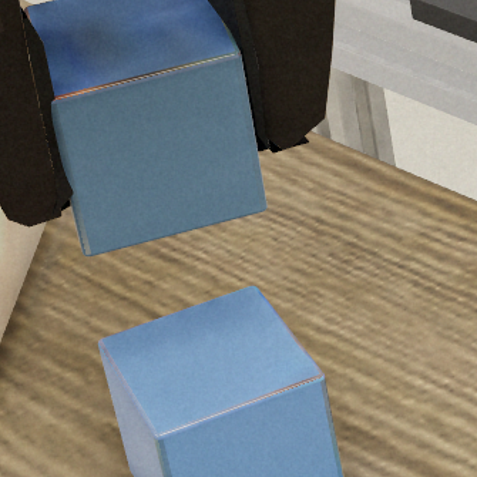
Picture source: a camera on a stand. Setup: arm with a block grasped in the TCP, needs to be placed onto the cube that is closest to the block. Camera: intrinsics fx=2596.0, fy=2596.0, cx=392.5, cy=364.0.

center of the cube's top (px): (208,356)
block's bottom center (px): (159,186)
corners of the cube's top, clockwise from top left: (94,338), (258,279), (326,375), (154,439)
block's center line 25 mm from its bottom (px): (132,54)
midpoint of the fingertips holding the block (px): (148,155)
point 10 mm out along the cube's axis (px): (197,307)
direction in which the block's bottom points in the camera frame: [0.11, 0.77, 0.62]
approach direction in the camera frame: [0.13, 0.78, 0.61]
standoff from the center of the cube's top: 26.8 mm
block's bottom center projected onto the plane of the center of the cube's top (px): (189,319)
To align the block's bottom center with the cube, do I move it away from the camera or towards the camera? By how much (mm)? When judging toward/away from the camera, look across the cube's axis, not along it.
towards, 11.2 mm
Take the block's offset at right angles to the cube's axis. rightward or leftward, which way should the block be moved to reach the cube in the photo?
rightward
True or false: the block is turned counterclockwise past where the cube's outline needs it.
False
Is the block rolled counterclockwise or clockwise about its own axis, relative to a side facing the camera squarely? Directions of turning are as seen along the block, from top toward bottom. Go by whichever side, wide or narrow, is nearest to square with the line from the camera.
counterclockwise
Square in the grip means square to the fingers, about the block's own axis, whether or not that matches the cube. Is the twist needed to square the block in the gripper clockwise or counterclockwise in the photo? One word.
counterclockwise
